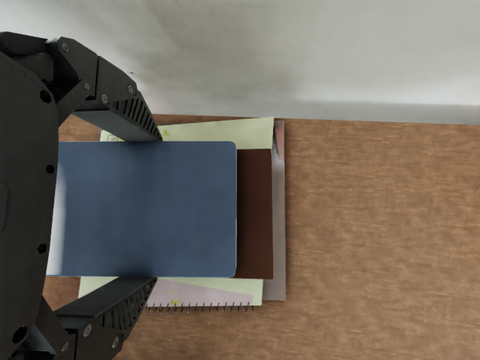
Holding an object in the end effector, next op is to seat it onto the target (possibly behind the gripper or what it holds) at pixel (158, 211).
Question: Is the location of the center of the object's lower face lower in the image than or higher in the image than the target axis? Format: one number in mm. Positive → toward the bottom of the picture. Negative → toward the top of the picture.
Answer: -5.0
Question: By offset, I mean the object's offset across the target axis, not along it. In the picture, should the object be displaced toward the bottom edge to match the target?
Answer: Yes
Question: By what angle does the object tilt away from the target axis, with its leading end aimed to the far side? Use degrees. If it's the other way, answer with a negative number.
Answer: 4
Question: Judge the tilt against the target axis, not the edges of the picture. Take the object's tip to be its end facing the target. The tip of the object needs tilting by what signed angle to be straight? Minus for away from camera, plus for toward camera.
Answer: +4°
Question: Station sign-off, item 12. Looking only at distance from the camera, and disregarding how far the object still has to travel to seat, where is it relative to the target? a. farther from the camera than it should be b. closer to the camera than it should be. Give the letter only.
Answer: a
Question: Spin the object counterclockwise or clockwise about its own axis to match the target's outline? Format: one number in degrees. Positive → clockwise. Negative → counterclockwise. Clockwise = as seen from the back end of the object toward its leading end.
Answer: 0
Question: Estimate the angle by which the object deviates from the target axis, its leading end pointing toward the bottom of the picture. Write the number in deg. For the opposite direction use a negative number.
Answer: -1
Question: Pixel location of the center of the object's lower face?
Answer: [146, 206]
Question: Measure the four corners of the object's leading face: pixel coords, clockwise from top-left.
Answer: [61, 144], [236, 144], [236, 272], [51, 271]
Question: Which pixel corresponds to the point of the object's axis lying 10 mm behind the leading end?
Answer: [140, 207]
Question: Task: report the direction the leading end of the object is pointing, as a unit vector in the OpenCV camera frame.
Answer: [0.02, 0.09, 1.00]
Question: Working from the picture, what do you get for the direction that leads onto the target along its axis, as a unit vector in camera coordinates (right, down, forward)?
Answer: [0.08, 0.10, 0.99]
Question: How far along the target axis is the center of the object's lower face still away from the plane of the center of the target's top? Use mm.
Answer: 9.3 mm
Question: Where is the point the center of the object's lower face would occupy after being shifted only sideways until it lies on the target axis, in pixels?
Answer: [153, 212]
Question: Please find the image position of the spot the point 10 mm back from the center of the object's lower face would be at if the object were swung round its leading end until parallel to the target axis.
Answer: [139, 207]
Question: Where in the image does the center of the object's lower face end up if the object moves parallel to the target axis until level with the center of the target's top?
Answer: [151, 206]
